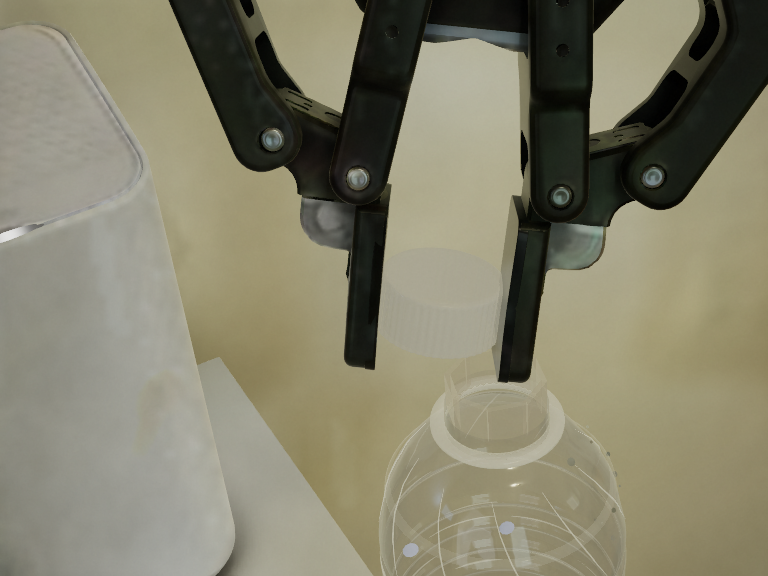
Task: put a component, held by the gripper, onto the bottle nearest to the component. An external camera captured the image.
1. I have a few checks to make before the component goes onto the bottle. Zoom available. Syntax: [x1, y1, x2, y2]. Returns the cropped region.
[310, 160, 710, 560]
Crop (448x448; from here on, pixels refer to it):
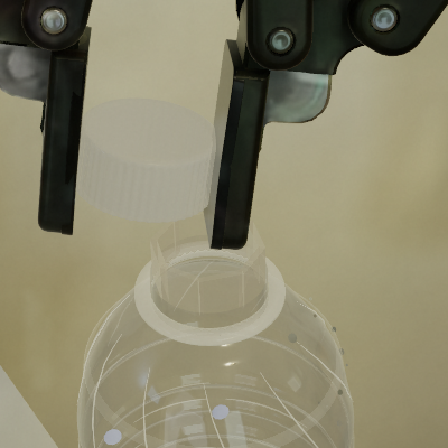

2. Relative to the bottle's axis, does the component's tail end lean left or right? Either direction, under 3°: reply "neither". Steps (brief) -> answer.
Leading end at [142, 185]
10 mm back along its center line: [148, 143]
If it were straight, that would be at [139, 146]
The difference has a component of 8.7 px right
At about 4.95 px/mm, that's 8.7 / 4.95 = 1.8 mm
Its tail end leans asin(1.8 / 10) = 10° that way, so its leading end points left
Final answer: Right

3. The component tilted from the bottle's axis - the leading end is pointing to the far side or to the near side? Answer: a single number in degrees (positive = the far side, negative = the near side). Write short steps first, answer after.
Leading end at [142, 185]
10 mm back along its center line: [148, 143]
If it were straight, that would be at [139, 146]
The difference has a component of 3.5 px to the far side
At about 2.88 px/mm, that's 3.5 / 2.88 = 1.2 mm
Its tail end leans asin(1.2 / 10) = 7° that way, so its leading end points to the near side
Final answer: -7

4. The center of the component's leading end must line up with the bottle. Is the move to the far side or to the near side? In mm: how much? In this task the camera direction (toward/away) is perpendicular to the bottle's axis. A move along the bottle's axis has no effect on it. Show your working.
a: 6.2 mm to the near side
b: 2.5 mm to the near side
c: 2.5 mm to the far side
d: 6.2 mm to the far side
Leading end at [142, 185], bottle at [207, 243]
Gap along the axis ≈ 11.4 mm
Pushed straight on, it lands at [145, 227]
Its miss has a component of 18.9 px to the far side
Scale that way ≈ 3.07 px/mm
Offset = 18.9 / 3.07 = 6.2 mm
Final answer: a
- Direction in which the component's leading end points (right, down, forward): [-0.09, 0.87, 0.48]
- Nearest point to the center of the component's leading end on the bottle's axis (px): [205, 200]
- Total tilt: 12°
